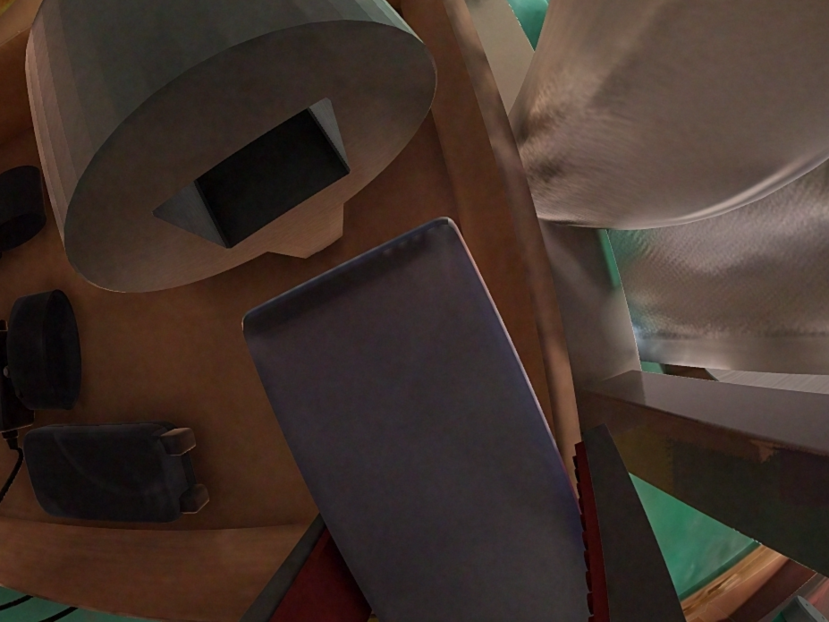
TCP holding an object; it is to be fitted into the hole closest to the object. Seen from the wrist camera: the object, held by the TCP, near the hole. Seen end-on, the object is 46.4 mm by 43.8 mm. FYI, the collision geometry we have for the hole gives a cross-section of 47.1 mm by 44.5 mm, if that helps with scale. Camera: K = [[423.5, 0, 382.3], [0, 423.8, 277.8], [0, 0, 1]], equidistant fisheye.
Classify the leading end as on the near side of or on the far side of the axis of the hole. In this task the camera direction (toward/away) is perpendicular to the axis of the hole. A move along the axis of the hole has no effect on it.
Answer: Near side
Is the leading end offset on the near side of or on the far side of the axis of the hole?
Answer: Near side
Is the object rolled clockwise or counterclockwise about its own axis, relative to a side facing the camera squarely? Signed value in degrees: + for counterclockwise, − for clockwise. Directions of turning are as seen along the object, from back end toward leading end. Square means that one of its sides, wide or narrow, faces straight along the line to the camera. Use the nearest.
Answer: 10
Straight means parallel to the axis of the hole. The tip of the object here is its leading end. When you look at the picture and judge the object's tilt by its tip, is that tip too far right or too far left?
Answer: The tip is too far right.
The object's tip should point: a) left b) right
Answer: a
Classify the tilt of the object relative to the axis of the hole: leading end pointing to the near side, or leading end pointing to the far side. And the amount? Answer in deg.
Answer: 5° to the far side
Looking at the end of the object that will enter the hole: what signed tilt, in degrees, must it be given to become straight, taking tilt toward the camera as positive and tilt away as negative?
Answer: 5°
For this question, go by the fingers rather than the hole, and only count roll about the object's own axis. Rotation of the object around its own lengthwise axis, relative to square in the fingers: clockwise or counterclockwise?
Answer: Clockwise
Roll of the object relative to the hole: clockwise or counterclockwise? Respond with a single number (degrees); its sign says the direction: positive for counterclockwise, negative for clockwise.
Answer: 8
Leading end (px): (365, 279)
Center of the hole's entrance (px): (267, 187)
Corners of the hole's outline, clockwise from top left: (148, 213), (329, 95), (351, 172), (229, 249)
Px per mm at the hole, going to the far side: 1.6
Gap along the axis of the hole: 33.5 mm
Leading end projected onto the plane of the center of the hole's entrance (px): (293, 162)
